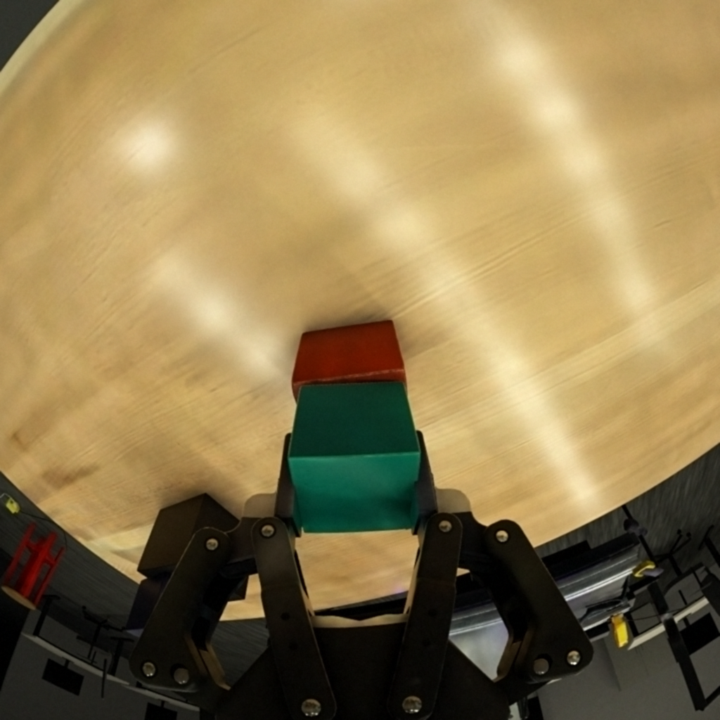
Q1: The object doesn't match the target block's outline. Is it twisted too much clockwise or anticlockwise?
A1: clockwise

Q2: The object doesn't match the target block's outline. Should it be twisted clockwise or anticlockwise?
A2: anticlockwise

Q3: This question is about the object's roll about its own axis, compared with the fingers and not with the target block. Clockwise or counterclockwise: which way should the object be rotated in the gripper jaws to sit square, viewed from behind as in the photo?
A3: Clockwise

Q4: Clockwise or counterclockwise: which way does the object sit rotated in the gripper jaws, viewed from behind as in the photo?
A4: Counterclockwise
